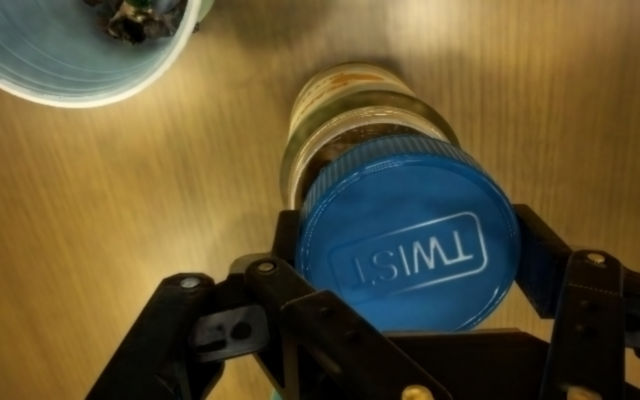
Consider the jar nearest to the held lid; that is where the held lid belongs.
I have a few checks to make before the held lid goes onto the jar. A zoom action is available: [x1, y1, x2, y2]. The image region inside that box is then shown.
[250, 10, 640, 400]
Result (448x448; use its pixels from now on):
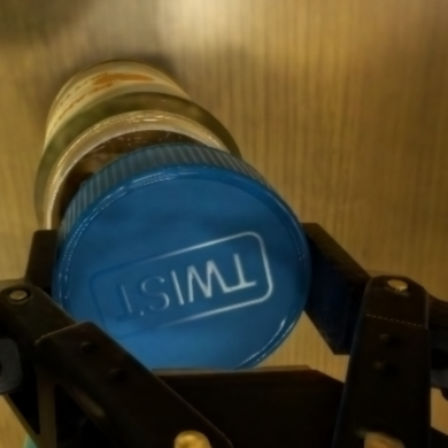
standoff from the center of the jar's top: 5.6 mm
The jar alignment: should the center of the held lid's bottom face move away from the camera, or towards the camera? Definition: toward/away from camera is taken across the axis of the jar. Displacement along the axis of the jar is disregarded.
towards
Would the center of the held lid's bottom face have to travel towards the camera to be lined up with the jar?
yes
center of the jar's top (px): (148, 225)
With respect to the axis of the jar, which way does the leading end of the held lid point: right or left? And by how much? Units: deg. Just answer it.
right, 0.8°
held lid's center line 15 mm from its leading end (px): (179, 280)
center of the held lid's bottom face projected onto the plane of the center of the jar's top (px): (168, 249)
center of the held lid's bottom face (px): (171, 256)
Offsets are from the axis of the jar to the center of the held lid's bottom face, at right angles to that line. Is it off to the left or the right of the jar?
right
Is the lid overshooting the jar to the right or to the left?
right
